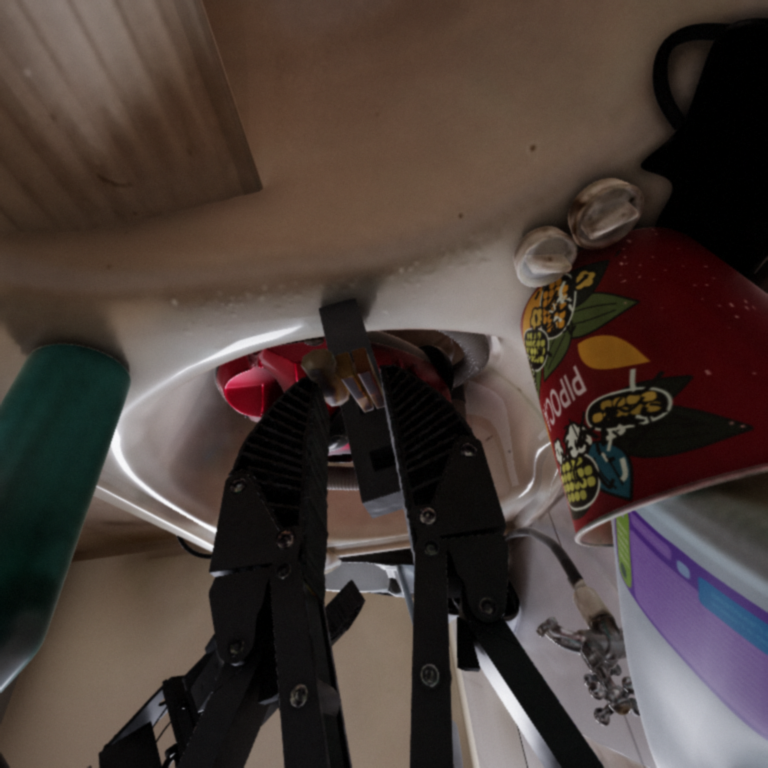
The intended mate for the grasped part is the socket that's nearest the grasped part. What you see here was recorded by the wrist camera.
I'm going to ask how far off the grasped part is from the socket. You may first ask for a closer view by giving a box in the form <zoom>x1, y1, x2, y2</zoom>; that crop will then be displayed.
<zoom>310, 320, 480, 490</zoom>
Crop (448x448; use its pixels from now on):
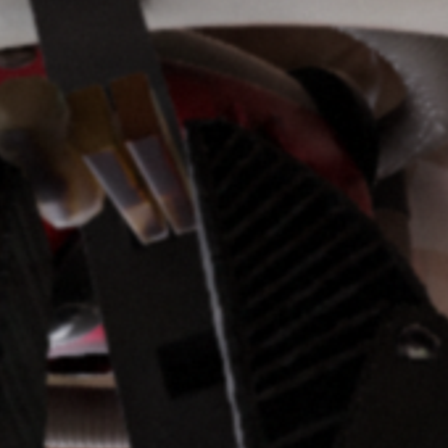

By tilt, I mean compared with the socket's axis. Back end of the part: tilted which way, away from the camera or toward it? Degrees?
Toward the camera, 17°

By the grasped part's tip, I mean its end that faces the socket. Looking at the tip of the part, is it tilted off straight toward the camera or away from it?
Away
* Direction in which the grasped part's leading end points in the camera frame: [0.11, 0.31, 0.94]
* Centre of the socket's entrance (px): (154, 219)
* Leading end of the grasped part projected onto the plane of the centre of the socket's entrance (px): (180, 254)
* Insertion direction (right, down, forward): [0.16, 0.57, 0.80]

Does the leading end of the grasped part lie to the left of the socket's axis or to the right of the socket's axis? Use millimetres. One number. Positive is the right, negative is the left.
3
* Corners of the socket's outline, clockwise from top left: (118, 207), (177, 189), (190, 231), (129, 250)

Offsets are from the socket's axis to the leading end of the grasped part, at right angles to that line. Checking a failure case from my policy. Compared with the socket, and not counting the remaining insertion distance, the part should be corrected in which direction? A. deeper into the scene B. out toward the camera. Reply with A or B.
A
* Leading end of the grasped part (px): (166, 212)
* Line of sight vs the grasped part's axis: 17°

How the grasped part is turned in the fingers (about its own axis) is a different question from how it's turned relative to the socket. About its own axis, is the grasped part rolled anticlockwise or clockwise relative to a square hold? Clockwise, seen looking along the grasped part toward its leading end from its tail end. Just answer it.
Anticlockwise
